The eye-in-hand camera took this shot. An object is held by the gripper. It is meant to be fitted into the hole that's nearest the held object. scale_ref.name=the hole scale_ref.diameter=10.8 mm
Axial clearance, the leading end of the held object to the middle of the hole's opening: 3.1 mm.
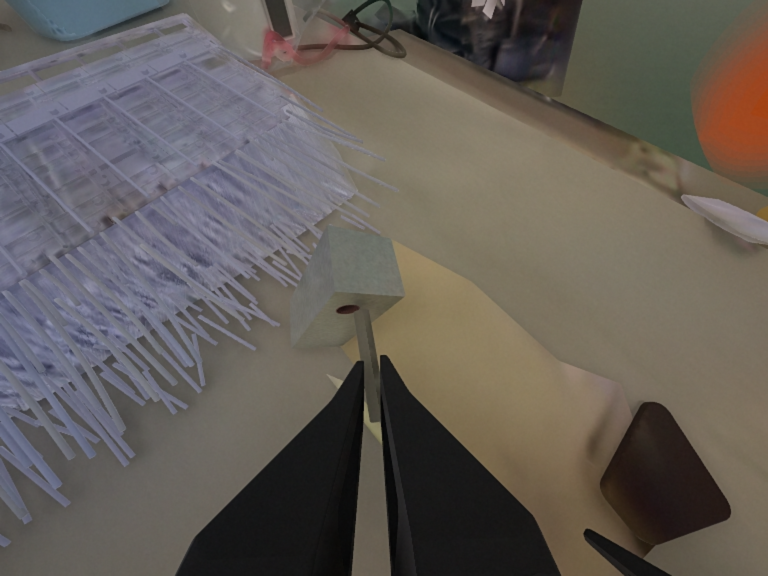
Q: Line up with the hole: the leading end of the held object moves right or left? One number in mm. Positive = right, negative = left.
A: -7
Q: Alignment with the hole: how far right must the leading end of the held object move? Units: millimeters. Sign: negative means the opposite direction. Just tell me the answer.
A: -7
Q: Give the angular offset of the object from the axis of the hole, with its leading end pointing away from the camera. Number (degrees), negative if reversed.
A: -7
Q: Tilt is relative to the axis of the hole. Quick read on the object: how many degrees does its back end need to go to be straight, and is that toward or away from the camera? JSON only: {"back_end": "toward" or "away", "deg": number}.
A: {"back_end": "toward", "deg": 7}
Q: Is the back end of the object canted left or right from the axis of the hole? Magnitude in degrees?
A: 0°
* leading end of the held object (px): x=361, y=311
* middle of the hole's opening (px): x=347, y=309
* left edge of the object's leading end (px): x=353, y=312
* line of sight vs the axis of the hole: 68°
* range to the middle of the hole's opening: 12.6 cm
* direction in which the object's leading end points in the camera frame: [-0.19, -0.93, 0.32]
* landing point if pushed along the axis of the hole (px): x=360, y=305
